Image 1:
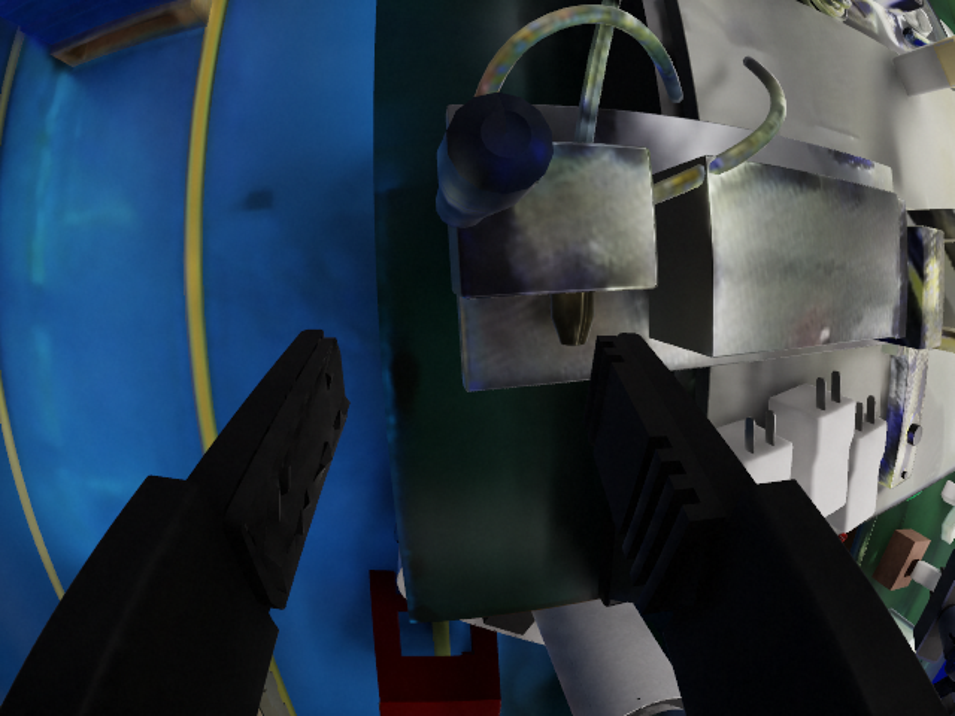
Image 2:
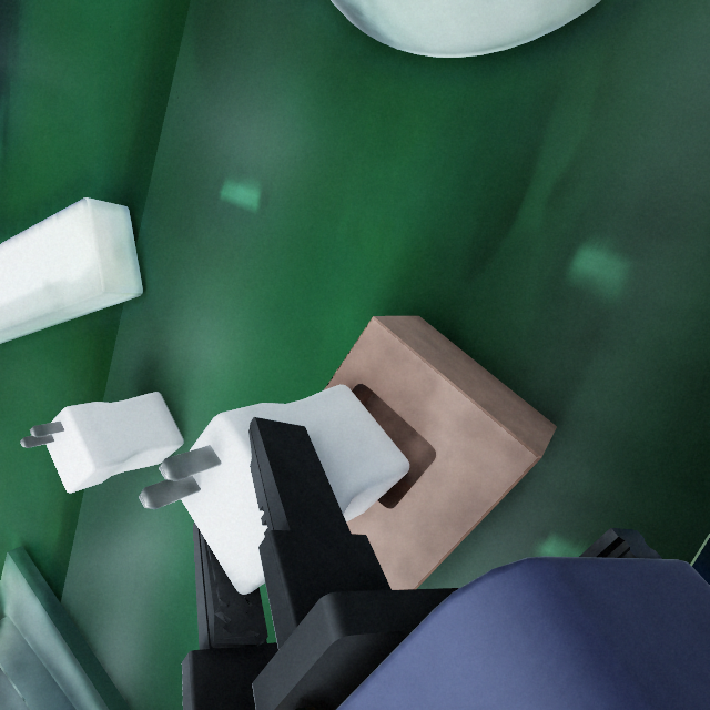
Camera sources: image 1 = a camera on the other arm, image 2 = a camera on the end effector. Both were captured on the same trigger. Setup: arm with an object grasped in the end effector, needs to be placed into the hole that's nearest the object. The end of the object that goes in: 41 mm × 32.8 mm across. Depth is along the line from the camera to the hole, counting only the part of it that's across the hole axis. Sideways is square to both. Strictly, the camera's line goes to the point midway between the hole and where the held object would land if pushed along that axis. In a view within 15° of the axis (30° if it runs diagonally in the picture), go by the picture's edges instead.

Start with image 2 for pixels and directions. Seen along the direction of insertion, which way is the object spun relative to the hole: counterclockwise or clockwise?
It's spun clockwise.
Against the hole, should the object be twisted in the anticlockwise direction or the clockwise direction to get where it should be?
anticlockwise
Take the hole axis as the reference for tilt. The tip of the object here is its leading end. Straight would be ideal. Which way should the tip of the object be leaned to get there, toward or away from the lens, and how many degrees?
Away from the lens, 3.2°
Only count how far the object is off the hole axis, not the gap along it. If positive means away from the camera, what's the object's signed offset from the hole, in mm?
+3 mm
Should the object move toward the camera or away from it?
toward
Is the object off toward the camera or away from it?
away
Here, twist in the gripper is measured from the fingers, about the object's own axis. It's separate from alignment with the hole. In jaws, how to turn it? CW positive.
-8.0°
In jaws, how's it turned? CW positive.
+8.0°
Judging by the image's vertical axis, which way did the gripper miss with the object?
Up
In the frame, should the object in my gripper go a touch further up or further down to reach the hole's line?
down
